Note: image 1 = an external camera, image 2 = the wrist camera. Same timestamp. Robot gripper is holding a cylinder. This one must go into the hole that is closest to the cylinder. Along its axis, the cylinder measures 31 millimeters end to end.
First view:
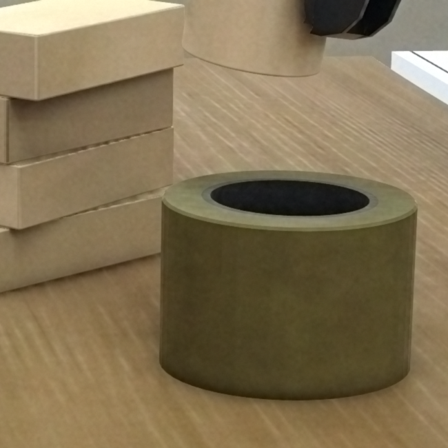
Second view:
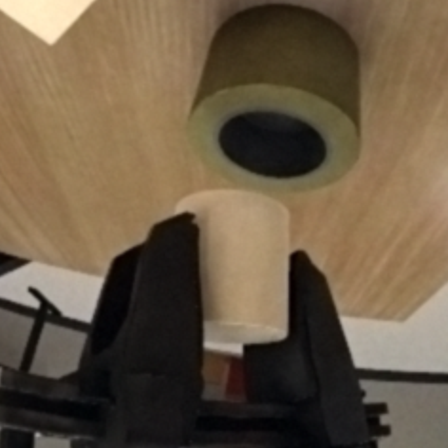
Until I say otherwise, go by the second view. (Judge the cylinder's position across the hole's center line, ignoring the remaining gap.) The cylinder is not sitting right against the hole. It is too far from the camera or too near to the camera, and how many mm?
Too near to the camera, by 7.0 mm.
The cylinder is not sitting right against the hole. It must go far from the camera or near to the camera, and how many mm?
Far from the camera, by 7.0 mm.
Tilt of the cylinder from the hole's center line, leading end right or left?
Left
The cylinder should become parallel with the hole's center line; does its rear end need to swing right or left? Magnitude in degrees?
Left, 7.2°
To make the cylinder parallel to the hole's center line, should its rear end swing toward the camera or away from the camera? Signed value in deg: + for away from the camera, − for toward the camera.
-4.0
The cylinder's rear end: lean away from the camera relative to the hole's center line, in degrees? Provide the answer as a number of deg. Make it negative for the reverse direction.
4.0
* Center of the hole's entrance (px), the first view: [289, 197]
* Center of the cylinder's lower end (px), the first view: [251, 58]
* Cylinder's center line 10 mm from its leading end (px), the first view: [259, 10]
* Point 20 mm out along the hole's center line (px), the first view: [292, 100]
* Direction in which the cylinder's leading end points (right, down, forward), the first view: [-0.17, 0.93, 0.31]
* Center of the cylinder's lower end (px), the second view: [232, 213]
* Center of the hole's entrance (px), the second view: [272, 147]
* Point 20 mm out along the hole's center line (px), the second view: [263, 206]
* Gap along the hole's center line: 27.5 mm
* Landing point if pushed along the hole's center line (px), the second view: [249, 128]
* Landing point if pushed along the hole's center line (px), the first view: [247, 190]
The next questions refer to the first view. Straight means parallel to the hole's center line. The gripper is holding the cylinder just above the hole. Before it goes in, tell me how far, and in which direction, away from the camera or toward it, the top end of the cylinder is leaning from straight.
2.5 degrees, toward the camera
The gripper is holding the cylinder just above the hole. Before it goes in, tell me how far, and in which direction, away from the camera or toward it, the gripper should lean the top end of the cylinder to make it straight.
2.5 degrees, away from the camera
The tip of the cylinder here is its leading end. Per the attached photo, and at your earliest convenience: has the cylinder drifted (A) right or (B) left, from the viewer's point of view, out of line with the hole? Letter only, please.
B
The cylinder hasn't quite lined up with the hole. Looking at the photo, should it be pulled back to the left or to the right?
It should be pulled back to the right.
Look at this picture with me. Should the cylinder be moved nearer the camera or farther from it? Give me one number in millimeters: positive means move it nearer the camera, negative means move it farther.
+5.4 mm
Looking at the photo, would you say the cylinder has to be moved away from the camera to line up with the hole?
No
